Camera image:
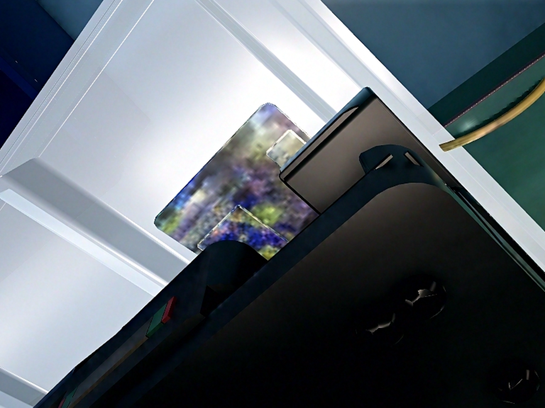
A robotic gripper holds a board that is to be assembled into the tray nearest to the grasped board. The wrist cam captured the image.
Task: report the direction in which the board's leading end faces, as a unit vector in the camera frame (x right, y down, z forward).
[-0.06, -0.51, 0.86]

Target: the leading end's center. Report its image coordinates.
x=280, y=221

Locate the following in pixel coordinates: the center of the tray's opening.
x=280, y=234

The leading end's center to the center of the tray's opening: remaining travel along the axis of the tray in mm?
4.5 mm

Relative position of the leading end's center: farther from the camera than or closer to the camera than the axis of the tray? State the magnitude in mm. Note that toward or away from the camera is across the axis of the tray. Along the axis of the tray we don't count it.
closer, 7.8 mm

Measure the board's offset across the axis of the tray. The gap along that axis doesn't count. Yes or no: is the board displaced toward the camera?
Yes

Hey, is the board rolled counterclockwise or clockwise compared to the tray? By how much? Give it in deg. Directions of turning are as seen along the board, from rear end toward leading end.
clockwise, 1 degree

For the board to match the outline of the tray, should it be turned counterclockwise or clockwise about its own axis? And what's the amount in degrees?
counterclockwise, 1 degree

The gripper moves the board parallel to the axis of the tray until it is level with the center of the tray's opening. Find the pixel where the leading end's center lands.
x=279, y=215

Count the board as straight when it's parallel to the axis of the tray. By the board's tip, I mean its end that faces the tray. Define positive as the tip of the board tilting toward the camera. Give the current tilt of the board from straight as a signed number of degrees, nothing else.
5

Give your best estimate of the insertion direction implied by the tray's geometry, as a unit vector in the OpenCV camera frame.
[-0.04, -0.44, 0.90]
